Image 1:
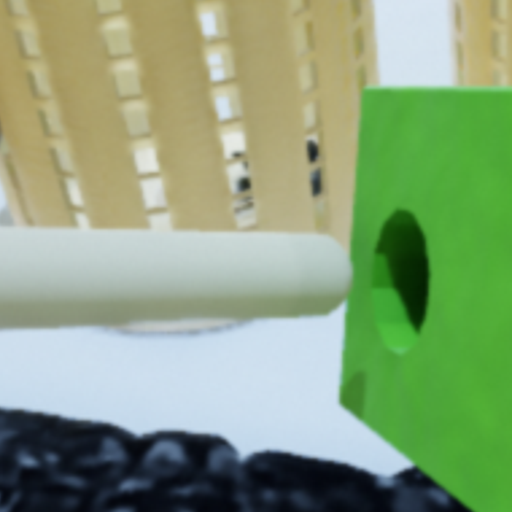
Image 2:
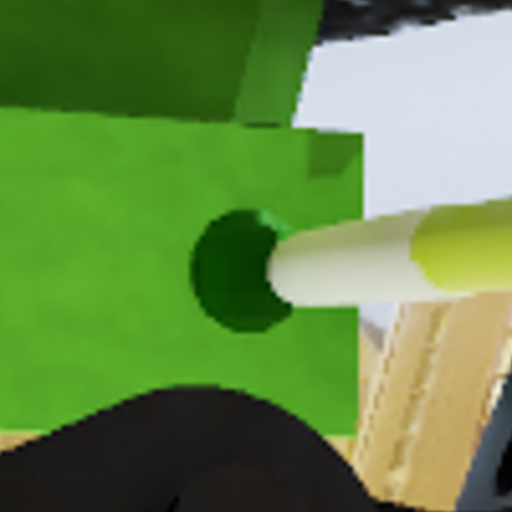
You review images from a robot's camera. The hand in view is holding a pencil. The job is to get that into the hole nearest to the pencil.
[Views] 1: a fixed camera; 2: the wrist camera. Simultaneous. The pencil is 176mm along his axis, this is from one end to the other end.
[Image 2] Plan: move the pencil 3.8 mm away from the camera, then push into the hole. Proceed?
Not yet. That move goes the wrong way. Tilt the pencil's back end 13° away from the camera, pivoting on its leading end. Move the pencil 3.8 mm towards the camera. Then slide it straight in.
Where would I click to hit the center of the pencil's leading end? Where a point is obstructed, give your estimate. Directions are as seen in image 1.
(337, 275)
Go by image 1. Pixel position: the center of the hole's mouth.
(398, 281)
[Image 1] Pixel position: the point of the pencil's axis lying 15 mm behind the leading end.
(184, 276)
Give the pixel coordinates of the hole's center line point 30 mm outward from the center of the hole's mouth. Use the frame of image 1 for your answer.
(49, 275)
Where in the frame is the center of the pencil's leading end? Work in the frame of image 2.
(300, 270)
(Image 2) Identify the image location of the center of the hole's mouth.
(248, 270)
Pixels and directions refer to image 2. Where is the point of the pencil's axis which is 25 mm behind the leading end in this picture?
(354, 263)
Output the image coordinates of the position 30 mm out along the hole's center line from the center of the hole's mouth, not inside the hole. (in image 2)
(377, 262)
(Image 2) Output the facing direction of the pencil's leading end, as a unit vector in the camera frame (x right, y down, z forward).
[-0.28, 0.01, 0.96]
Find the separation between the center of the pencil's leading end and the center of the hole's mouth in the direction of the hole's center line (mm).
4.4 mm
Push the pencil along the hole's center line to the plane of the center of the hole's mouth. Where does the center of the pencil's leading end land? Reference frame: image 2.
(282, 271)
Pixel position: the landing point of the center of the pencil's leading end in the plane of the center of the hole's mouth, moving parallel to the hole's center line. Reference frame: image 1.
(382, 275)
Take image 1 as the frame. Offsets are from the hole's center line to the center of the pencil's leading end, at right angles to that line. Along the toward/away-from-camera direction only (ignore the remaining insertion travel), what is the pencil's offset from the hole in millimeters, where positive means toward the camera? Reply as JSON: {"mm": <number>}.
{"mm": -3.7}
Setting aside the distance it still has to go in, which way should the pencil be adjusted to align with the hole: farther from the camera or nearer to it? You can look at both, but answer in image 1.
Nearer
